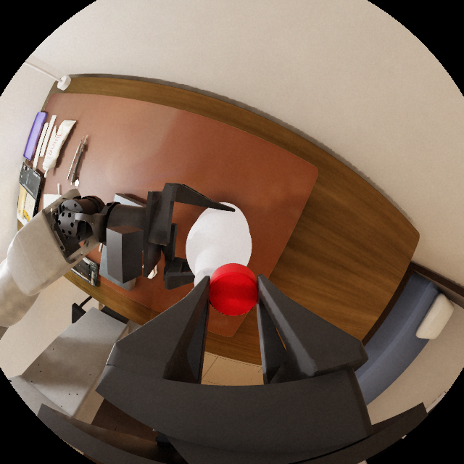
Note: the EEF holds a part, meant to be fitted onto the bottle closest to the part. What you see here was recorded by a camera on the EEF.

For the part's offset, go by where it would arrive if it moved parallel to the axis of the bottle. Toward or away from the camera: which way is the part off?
Toward the camera
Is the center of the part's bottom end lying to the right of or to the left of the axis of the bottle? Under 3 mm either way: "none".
Right
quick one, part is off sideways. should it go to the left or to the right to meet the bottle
to the left
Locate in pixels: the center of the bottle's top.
[211, 283]
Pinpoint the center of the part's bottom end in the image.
[233, 284]
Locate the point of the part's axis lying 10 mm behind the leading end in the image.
[233, 291]
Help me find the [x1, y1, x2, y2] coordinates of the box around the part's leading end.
[209, 262, 256, 304]
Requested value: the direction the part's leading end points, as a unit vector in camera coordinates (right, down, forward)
[-0.01, -0.18, 0.98]
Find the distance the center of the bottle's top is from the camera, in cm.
12.8 cm
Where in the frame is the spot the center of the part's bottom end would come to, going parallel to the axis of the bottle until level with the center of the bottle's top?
[233, 282]
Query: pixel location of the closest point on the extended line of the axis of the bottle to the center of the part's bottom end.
[211, 285]
